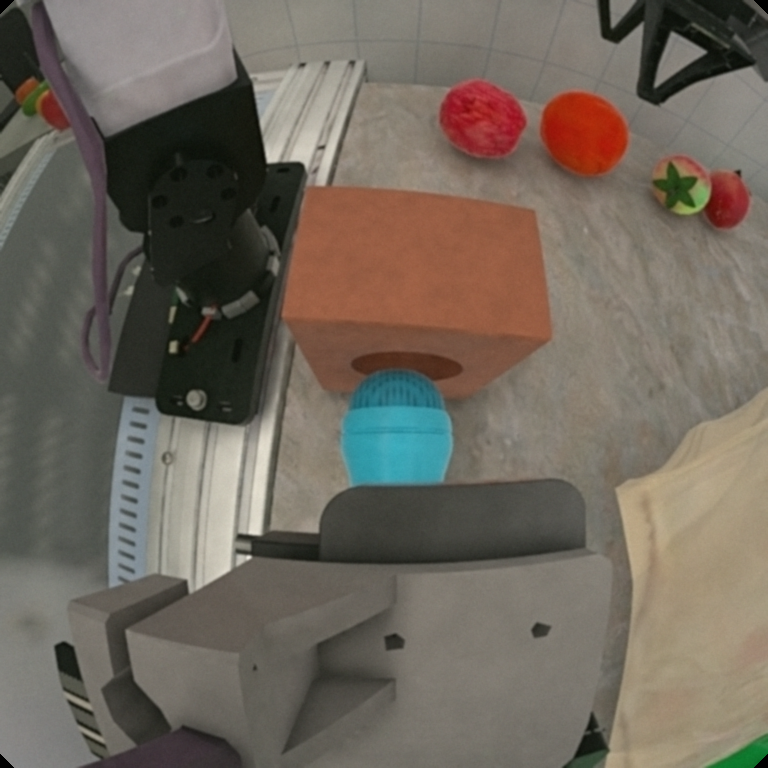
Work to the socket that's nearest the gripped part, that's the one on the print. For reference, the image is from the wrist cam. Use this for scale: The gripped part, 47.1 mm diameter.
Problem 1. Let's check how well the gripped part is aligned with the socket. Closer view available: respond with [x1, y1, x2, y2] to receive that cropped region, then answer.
[330, 290, 570, 530]
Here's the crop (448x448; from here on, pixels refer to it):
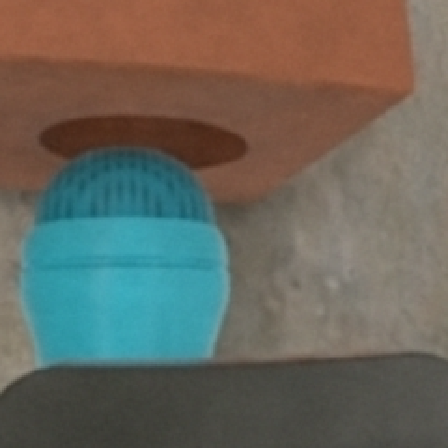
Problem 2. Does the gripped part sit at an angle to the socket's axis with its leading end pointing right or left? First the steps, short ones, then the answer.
Leading end at (124, 152)
30 mm back along its center line: (124, 280)
If it were straight, that would be at (117, 279)
The difference has a component of 7.2 px right
At about 4.4 px/mm, that's 7.2 / 4.4 = 1.6 mm
Its back end leans asin(1.6 / 30) = 3° that way, so its leading end points left
Answer: left
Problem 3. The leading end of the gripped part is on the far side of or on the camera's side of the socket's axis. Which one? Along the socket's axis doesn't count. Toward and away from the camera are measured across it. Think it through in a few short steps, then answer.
Leading end at (124, 152), socket at (143, 147)
Gap along the axis ≈ 0.3 mm
Pushed straight in, it lands at (124, 150)
Its miss has a component of 4.6 px away from the camera
Scale that way ≈ 1.1 px/mm
Offset = 4.6 / 1.1 = 4.2 mm
Answer: far side
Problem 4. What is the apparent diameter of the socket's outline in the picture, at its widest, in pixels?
211 px
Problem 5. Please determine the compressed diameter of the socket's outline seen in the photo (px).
56 px
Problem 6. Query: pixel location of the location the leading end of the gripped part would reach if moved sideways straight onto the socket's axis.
(143, 148)
